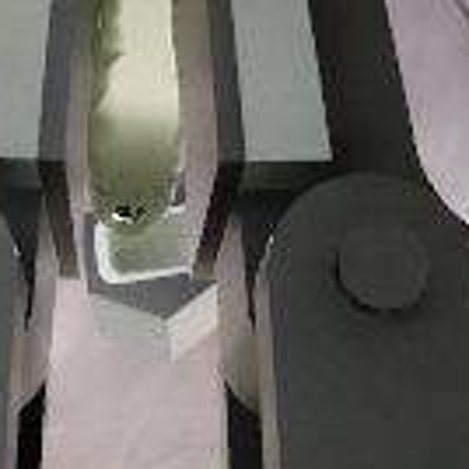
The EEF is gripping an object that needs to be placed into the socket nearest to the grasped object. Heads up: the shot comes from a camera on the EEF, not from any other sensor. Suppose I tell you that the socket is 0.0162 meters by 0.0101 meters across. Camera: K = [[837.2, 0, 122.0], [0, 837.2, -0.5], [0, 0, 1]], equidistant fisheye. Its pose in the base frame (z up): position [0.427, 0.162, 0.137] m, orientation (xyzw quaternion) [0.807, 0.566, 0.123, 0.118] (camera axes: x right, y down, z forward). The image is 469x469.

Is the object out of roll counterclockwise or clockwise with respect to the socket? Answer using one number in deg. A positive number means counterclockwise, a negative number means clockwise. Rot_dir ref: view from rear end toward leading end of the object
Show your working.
Across its leading end, its midline runs from (109, 221) to (148, 220)
Matched to the socket, that would run from (109, 223) to (148, 218)
So it's rolled about 7° clockwise
Answer: -7

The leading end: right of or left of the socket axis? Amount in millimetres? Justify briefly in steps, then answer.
Leading end at (129, 221), socket at (155, 242)
Gap along the axis ≈ 1.7 mm
Pushed straight in, it lands at (129, 225)
Its miss has a component of 23.0 px left
Scale that way ≈ 5.98 px/mm
Offset = 23.0 / 5.98 = 3.8 mm
Answer: 3.8 mm left

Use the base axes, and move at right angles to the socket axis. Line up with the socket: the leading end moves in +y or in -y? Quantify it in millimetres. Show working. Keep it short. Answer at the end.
Move right ≈ 3.8 mm, along [0.21, 0.98, 0.01]
Move away from the camera ≈ -3.9 mm, along [-0.46, 0.11, -0.88]
y: 3.8 × 0.98 + -3.9 × 0.11 = 3.3 mm
Answer: 3.3 mm +y

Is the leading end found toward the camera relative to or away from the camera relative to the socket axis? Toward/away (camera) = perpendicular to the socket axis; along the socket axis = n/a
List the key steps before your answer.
Leading end at (129, 221), socket at (155, 242)
Gap along the axis ≈ 1.7 mm
Pushed straight in, it lands at (129, 225)
Its miss has a component of 20.7 px away from the camera
Scale that way ≈ 5.31 px/mm
Offset = 20.7 / 5.31 = 3.9 mm
Answer: away

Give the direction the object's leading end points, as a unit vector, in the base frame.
[0.81, -0.25, -0.54]

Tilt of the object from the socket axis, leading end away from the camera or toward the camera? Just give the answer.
away

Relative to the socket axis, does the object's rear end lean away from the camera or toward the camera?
toward

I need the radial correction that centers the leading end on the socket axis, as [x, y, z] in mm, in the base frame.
[2.6, 3.3, 3.5]

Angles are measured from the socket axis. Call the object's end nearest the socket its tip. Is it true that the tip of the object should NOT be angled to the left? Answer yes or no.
yes

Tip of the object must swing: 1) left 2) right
2
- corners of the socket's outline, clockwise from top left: (103, 223), (197, 208), (208, 262), (110, 277)
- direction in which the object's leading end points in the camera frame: [0.00, 0.62, 0.79]
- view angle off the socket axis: 25°
